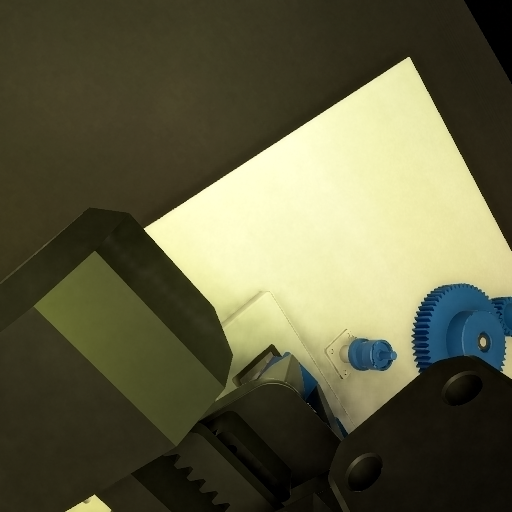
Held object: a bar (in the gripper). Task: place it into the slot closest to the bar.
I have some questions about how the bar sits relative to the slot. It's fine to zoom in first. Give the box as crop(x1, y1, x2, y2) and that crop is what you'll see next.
crop(190, 320, 300, 430)
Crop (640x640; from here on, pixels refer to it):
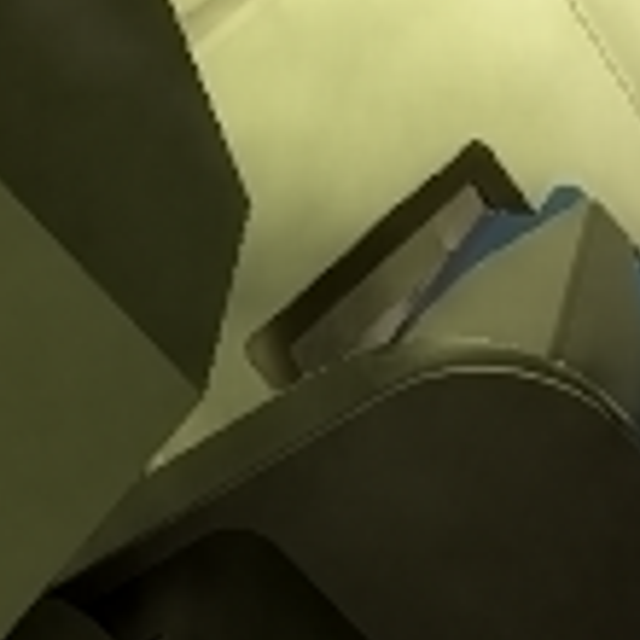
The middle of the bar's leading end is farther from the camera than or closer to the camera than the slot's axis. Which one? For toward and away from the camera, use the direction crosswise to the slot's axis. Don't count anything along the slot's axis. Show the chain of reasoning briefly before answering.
Leading end at (437, 348), slot at (409, 303)
Gap along the axis ≈ 13.0 mm
Pushed straight in, it lands at (343, 336)
Its miss has a component of 61.3 px closer to the camera
Scale that way ≈ 12.16 px/mm
Offset = 61.3 / 12.16 = 5.0 mm
Answer: closer
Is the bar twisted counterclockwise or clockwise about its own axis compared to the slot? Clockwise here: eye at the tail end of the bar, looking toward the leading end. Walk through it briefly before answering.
Across its leading end, its midline runs from (358, 458) to (514, 241)
Matched to the slot, that would run from (341, 438) to (529, 261)
So it's rolled about 12° counterclockwise
Answer: counterclockwise
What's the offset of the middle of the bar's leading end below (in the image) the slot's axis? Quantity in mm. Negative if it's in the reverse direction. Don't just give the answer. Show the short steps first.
Leading end at (437, 348), slot at (409, 303)
Gap along the axis ≈ 13.0 mm
Pushed straight in, it lands at (343, 336)
Its miss has a component of 40.3 px down in the image
Scale that way ≈ 14.34 px/mm
Offset = 40.3 / 14.34 = 2.8 mm
Answer: 2.8
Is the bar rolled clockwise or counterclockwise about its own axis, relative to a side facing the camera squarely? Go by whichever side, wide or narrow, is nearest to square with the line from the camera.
clockwise
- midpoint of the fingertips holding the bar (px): (587, 312)
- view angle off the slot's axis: 30°
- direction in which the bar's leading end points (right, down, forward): [-0.50, 0.12, 0.86]
